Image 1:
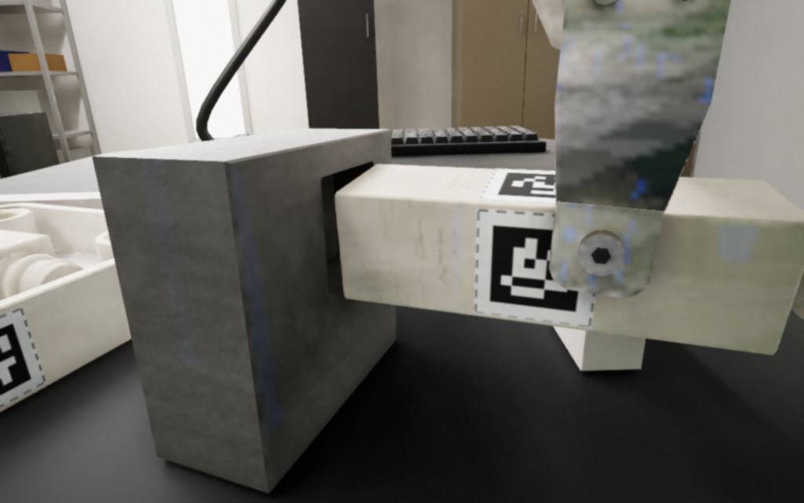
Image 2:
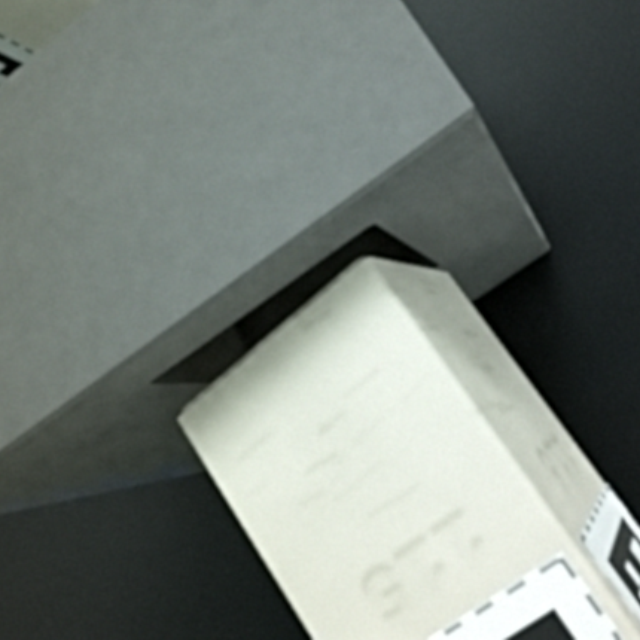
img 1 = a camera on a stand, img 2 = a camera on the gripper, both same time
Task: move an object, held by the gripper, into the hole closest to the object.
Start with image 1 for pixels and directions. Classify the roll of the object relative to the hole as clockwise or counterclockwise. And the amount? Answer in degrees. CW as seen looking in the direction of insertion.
counterclockwise, 6°
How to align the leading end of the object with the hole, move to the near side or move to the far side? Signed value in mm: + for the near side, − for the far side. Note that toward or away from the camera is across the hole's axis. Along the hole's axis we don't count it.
0
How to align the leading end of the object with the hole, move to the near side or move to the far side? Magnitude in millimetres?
0 mm
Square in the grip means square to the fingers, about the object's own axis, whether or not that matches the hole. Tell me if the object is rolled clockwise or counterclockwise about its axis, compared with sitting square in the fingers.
counterclockwise
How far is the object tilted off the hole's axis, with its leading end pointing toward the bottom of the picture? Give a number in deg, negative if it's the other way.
0
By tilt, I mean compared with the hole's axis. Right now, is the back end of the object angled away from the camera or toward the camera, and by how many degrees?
Away from the camera, 4 degrees
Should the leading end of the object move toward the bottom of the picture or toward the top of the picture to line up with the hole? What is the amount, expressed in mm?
up, 1 mm
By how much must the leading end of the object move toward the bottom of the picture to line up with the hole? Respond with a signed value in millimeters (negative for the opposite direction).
-1
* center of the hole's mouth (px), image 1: [352, 223]
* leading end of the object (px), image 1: [360, 227]
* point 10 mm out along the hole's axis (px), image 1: [384, 226]
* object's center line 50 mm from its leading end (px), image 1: [542, 243]
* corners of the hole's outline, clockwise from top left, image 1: [320, 177], [373, 160], [377, 258], [328, 294]
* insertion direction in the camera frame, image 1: [-0.93, -0.10, 0.36]
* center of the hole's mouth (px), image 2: [311, 317]
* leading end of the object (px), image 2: [322, 335]
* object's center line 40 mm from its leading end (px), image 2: [510, 609]
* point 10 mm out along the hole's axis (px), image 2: [350, 384]
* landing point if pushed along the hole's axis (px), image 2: [312, 319]
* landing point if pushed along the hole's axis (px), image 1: [352, 227]
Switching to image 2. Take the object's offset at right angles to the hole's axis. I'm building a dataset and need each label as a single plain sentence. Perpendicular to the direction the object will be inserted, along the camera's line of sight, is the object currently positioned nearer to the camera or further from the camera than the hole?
It is positioned further from the camera.
